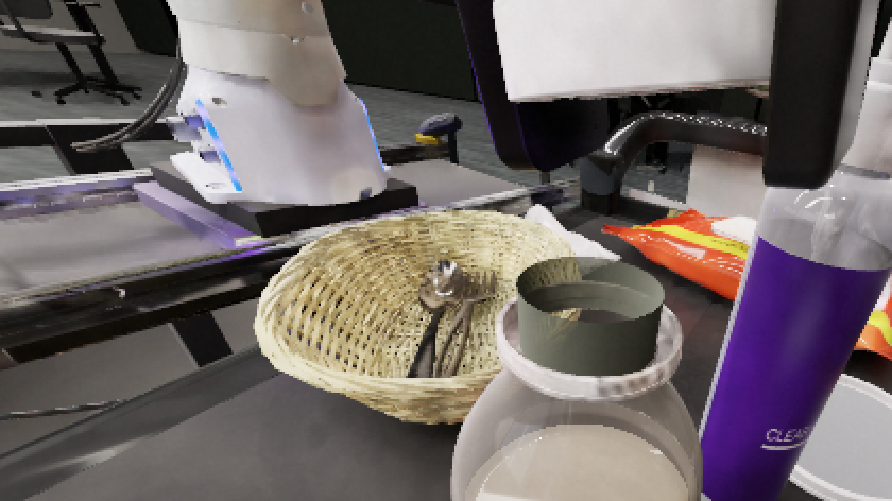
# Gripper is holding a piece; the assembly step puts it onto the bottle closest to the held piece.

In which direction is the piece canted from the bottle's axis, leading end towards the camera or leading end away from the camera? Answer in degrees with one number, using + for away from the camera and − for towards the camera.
-5
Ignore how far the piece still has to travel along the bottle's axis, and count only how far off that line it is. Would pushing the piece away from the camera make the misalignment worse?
No
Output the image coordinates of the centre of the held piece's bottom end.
(652, 92)
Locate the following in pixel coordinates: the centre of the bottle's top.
(594, 321)
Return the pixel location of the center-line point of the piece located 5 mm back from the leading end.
(650, 41)
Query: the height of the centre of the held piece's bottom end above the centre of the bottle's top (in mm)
37.4
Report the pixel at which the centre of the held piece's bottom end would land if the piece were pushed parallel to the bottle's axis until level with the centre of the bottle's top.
(624, 346)
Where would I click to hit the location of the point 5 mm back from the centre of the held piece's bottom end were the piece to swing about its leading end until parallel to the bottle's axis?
(658, 41)
